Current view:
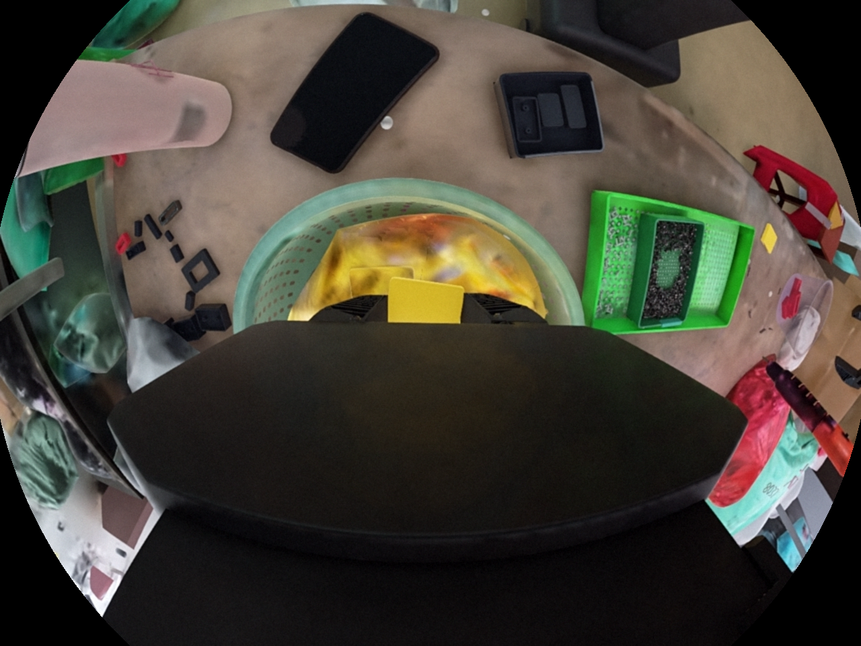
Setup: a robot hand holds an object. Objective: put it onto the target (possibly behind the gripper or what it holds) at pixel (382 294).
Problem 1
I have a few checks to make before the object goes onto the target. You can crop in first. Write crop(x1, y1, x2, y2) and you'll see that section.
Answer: crop(290, 160, 530, 400)
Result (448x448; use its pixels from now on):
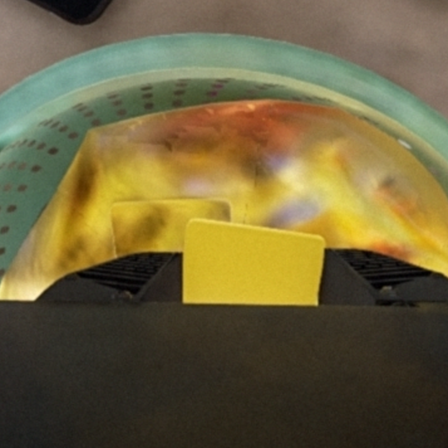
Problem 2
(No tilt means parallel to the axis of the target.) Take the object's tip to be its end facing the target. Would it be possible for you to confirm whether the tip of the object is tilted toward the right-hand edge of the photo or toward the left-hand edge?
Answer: It is tilted toward the right-hand edge.
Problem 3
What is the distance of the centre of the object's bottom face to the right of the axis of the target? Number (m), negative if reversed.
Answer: 0.026
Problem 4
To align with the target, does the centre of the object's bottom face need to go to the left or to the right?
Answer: Left
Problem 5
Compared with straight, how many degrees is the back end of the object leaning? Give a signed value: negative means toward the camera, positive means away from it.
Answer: -14°
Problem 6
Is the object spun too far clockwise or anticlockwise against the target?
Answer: clockwise
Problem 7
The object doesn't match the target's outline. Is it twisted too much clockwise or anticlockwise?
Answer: clockwise
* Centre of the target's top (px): (172, 251)
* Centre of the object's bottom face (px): (249, 279)
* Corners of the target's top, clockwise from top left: (107, 208), (230, 203), (234, 293), (120, 295)
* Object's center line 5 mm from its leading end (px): (249, 282)
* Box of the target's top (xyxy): [107, 203, 234, 295]
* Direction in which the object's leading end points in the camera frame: [0.00, -0.25, 0.97]
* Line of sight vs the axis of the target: 25°
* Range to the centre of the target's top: 18.8 cm
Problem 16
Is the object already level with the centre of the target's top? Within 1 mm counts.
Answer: No
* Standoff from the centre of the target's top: 0.019 m
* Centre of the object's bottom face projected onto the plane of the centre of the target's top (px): (250, 253)
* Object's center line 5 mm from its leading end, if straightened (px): (249, 287)
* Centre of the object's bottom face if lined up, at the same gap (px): (163, 276)
